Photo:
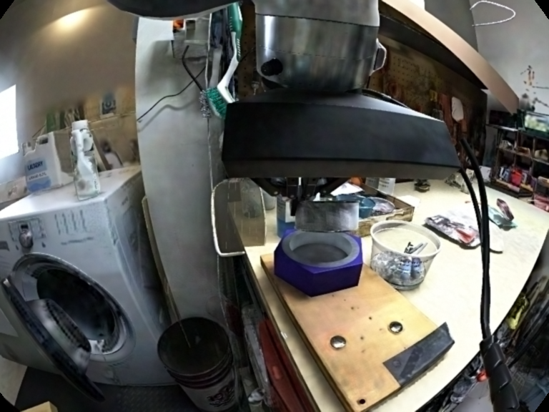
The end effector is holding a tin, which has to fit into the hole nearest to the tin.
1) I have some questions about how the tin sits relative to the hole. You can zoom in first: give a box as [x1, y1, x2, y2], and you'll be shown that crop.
[250, 160, 390, 300]
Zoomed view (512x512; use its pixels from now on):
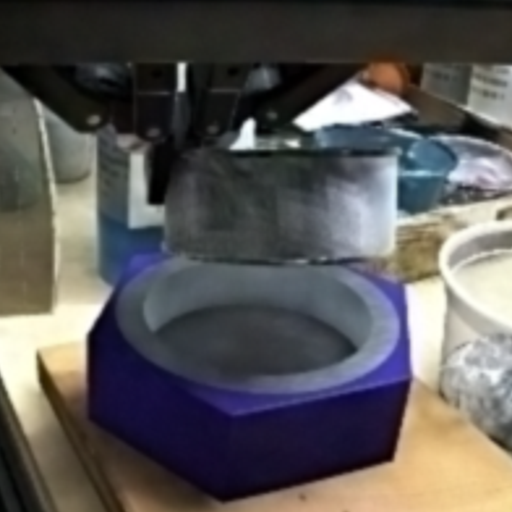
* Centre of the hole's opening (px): (258, 310)
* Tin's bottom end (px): (279, 249)
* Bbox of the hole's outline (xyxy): [143, 258, 372, 375]
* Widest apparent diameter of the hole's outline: 230 px
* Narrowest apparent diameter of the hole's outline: 115 px
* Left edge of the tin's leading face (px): (162, 247)
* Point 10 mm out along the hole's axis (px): (261, 286)
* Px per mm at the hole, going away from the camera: 1.3
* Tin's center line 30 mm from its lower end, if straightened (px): (285, 169)
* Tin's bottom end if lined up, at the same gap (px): (264, 244)
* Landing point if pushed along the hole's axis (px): (272, 315)
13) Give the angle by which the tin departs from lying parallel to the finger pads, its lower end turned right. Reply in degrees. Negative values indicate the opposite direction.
-1
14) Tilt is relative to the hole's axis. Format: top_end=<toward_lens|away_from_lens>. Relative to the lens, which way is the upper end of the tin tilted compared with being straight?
top_end=away_from_lens
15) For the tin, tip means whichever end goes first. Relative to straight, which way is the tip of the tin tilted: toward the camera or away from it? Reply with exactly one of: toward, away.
toward
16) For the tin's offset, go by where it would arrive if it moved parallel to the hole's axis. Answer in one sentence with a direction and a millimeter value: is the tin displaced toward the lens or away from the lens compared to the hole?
It is displaced 3.0 mm toward the lens.
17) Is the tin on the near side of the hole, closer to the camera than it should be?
Yes
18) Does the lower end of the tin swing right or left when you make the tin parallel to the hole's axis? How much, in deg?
Left, 4 deg
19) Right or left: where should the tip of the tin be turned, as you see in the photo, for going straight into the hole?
left
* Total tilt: 18 deg
